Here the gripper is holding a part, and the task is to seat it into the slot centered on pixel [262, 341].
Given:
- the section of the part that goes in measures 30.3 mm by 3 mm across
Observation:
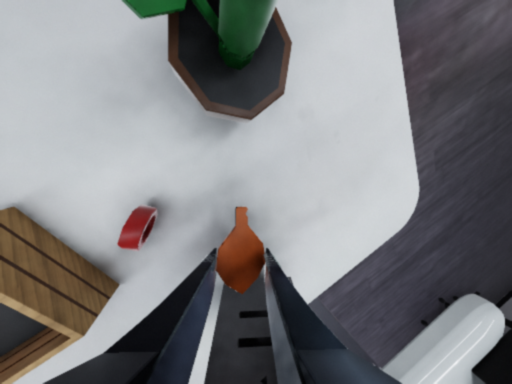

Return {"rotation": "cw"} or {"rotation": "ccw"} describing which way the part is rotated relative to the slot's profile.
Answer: {"rotation": "ccw"}

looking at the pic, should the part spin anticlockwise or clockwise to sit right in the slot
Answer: clockwise

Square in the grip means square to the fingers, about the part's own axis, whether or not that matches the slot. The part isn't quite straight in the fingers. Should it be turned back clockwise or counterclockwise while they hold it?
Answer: It should be turned back clockwise, 18 degrees.

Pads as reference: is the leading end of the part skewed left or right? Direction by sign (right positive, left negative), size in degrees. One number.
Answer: 1

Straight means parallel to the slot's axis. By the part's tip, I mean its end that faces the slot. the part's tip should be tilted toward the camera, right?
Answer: no

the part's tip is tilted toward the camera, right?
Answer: yes

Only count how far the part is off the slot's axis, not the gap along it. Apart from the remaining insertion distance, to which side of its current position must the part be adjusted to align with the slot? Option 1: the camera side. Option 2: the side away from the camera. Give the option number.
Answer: 1

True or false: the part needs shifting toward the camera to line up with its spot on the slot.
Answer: True

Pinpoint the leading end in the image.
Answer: (241, 293)

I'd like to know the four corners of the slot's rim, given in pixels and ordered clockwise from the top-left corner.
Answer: (237, 338), (285, 336), (287, 344), (237, 347)

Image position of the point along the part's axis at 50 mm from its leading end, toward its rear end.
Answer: (241, 218)

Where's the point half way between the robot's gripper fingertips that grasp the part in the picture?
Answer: (242, 253)

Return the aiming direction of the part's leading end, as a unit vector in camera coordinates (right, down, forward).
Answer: [0.01, 1.00, 0.02]

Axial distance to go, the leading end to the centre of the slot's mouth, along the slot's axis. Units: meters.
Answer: 0.028 m

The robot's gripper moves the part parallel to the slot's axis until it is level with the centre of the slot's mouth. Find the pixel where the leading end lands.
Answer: (243, 323)

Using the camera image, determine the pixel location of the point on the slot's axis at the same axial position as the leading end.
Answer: (262, 308)

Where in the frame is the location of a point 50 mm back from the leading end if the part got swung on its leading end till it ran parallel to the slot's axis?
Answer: (239, 225)

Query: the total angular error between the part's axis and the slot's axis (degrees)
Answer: 14°
